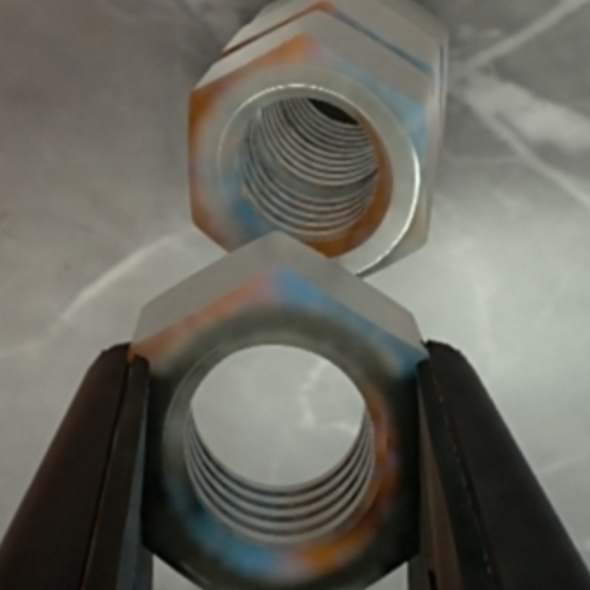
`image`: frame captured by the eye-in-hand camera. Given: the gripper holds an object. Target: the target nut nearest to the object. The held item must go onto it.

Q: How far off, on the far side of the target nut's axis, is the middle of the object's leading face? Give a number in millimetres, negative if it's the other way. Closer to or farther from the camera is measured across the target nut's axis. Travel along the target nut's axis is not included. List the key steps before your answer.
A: Leading end at (276, 387), target nut at (300, 174)
Gap along the axis ≈ 15.3 mm
Pushed straight on, it lands at (306, 298)
Its miss has a component of 109.9 px away from the camera
Scale that way ≈ 9.6 px/mm
Offset = 109.9 / 9.6 = 11.4 mm
Final answer: 11.4
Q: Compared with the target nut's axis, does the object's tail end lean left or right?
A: right
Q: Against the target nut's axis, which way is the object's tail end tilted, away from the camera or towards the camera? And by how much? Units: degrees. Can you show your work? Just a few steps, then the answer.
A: Leading end at (276, 387)
10 mm back along its center line: (278, 439)
If it were straight, that would be at (250, 460)
The difference has a component of 28.4 px towards the camera
At about 11.8 px/mm, that's 28.4 / 11.8 = 2.4 mm
Its tail end leans asin(2.4 / 10) = 14° that way, so its leading end points away from the camera
Final answer: 14° towards
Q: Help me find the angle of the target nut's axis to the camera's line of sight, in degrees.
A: 24
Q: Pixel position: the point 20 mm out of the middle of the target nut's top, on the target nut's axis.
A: (257, 270)
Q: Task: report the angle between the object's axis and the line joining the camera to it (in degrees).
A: 21
